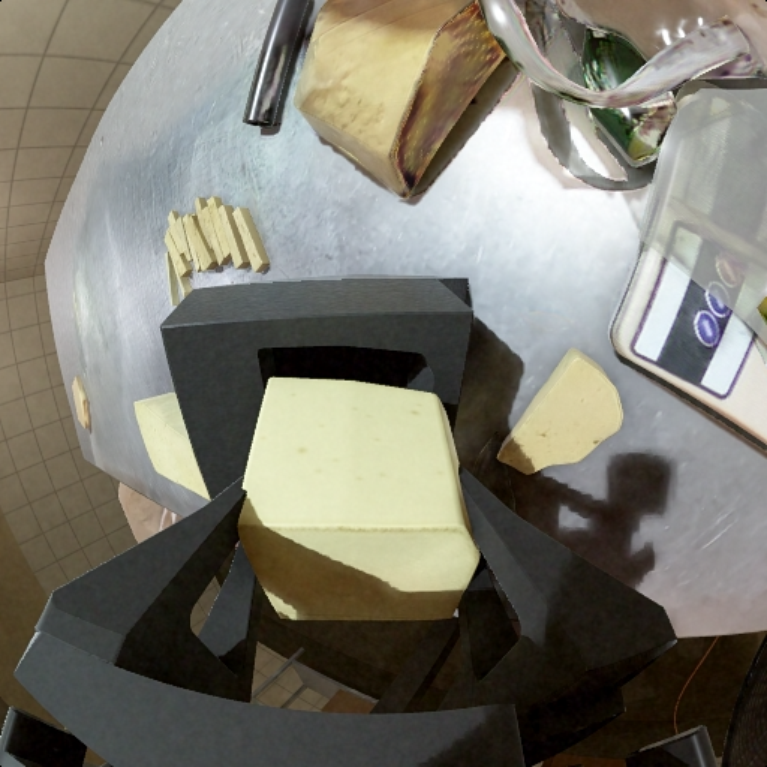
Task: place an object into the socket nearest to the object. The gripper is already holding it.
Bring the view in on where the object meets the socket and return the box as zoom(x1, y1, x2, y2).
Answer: zoom(160, 290, 570, 700)
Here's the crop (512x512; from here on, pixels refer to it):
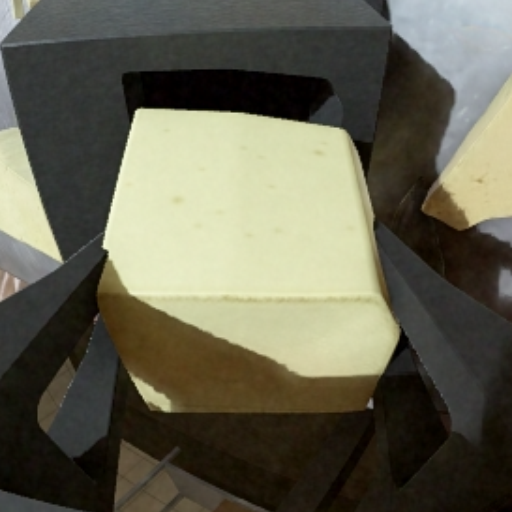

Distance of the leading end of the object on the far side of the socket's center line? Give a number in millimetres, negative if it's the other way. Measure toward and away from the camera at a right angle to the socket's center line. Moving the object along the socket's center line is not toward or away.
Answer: +8.1

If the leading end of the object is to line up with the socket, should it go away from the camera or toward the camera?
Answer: toward

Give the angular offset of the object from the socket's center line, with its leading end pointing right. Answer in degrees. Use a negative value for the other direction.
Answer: +9

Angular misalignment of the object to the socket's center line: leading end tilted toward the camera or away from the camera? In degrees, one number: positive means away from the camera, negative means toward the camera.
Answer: +2

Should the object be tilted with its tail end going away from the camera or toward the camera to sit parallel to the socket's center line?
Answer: away
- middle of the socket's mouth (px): (238, 143)
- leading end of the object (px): (250, 183)
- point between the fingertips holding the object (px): (251, 236)
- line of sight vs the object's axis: 38°
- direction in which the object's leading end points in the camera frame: [-0.02, -0.50, 0.87]
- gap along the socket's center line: 9.5 mm
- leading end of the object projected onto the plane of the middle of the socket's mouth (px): (246, 164)
